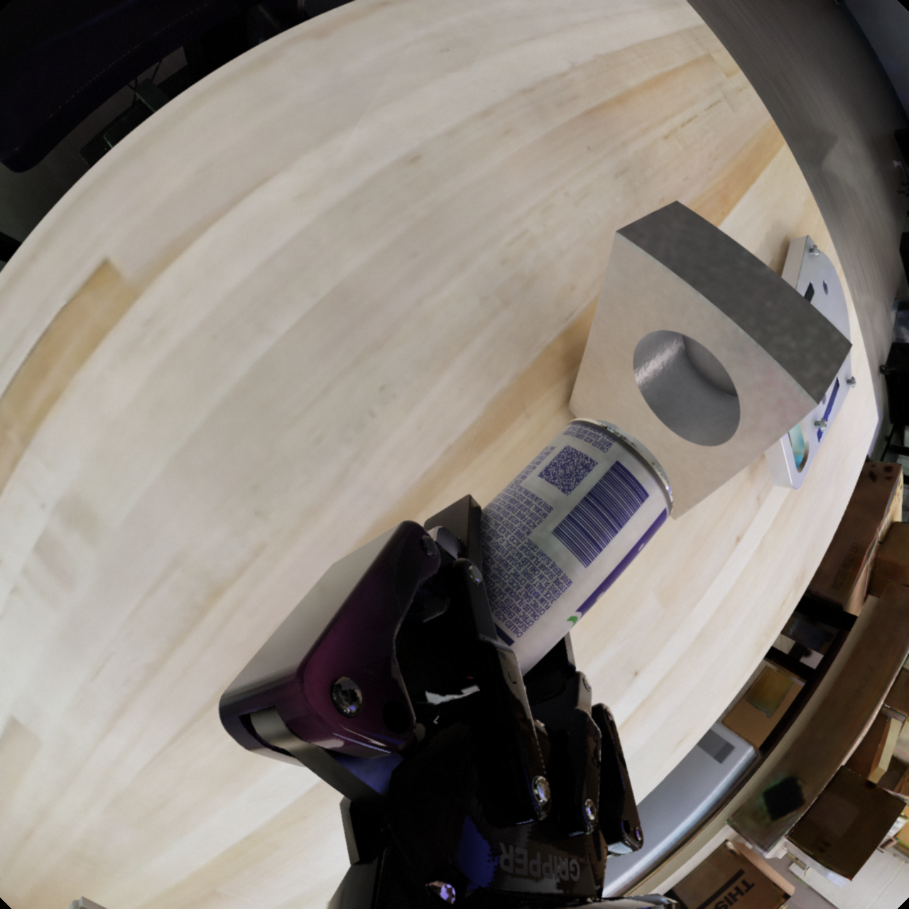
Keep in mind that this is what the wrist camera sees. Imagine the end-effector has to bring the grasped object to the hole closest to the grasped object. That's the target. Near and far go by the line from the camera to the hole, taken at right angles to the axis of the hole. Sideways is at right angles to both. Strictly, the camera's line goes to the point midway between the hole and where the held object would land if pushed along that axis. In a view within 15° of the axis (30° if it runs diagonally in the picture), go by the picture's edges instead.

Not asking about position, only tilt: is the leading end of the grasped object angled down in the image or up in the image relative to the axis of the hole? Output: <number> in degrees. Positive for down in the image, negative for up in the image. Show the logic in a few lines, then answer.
Leading end at (625, 462)
50 mm back along its center line: (537, 557)
If it were straight, that would be at (529, 545)
The difference has a component of 14.7 px down in the image
At about 2.78 px/mm, that's 14.7 / 2.78 = 5.3 mm
Its back end leans asin(5.3 / 50) = 6° that way, so its leading end points up in the image
Answer: -6

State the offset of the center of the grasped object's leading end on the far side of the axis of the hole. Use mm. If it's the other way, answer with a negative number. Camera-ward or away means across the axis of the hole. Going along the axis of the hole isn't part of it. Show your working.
Leading end at (625, 462), hole at (683, 390)
Gap along the axis ≈ 36.1 mm
Pushed straight in, it lands at (679, 411)
Its miss has a component of 16.8 px away from the camera
Scale that way ≈ 1.47 px/mm
Offset = 16.8 / 1.47 = 11.4 mm
Answer: 11.4

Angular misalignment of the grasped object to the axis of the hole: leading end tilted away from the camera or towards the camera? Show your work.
Leading end at (625, 462)
50 mm back along its center line: (537, 557)
If it were straight, that would be at (529, 545)
The difference has a component of 1.8 px away from the camera
At about 0.56 px/mm, that's 1.8 / 0.56 = 3.2 mm
Its back end leans asin(3.2 / 50) = 4° that way, so its leading end points towards the camera
Answer: towards

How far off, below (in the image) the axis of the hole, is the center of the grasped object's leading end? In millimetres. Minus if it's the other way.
5.0

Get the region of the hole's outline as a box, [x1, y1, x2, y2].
[633, 330, 740, 446]

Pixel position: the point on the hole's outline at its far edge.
(657, 417)

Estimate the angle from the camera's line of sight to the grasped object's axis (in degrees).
66

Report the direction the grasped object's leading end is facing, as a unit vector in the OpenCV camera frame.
[0.72, -0.68, 0.15]

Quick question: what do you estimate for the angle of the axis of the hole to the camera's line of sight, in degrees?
50

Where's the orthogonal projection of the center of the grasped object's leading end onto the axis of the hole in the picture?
(627, 442)
